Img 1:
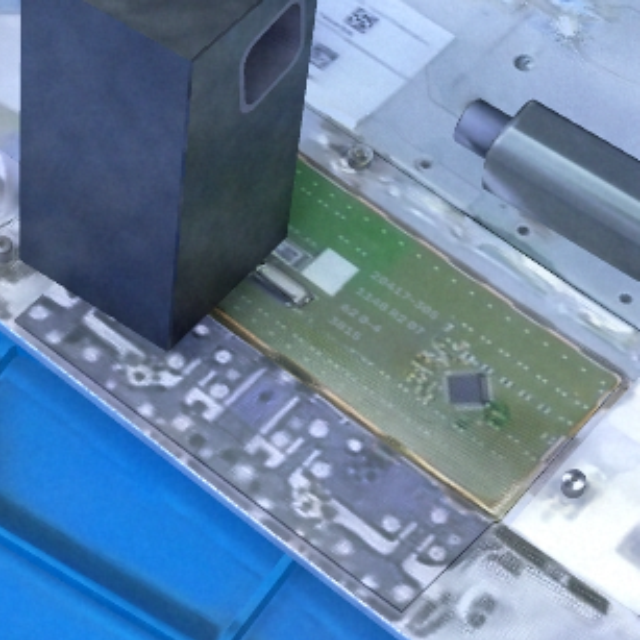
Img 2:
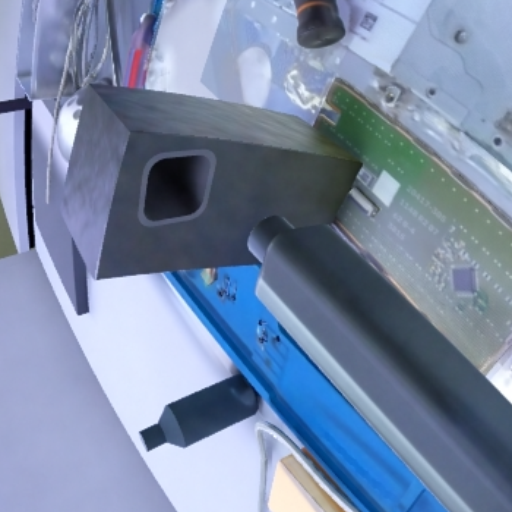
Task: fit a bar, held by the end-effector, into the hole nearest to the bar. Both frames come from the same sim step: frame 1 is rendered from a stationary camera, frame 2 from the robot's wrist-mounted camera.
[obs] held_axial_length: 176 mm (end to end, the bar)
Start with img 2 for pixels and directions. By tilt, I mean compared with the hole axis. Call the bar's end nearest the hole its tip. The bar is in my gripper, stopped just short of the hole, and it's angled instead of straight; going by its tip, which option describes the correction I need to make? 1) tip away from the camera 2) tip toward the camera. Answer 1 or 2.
1

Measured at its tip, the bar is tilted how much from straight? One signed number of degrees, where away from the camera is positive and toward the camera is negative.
-2°

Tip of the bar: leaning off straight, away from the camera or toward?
Toward

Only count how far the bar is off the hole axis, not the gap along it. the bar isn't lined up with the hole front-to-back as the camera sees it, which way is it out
forward, toward the camera

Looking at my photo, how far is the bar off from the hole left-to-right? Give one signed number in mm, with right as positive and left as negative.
+8.0 mm
